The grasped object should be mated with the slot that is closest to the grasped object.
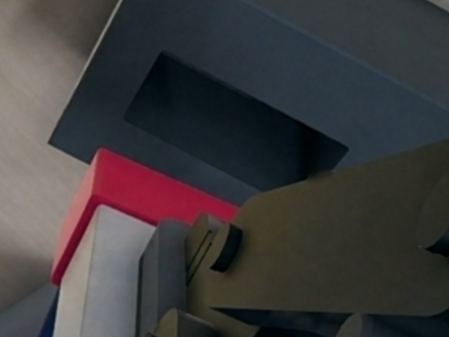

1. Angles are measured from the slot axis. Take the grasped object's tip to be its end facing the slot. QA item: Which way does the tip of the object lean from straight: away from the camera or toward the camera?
The tip leans 21° away from the camera.
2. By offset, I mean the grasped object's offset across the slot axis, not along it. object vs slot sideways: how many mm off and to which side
4.6 mm, left
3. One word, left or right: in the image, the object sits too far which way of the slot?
left
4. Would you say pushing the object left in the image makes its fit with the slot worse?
Yes
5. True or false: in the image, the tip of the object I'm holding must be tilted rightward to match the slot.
True
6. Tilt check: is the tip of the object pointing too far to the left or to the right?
left
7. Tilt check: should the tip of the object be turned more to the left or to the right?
right
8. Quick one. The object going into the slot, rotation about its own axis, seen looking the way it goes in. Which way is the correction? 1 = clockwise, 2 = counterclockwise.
1
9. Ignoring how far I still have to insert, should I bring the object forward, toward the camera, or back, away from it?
I should bring it forward.
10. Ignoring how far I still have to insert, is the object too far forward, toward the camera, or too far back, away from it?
It's too far back.
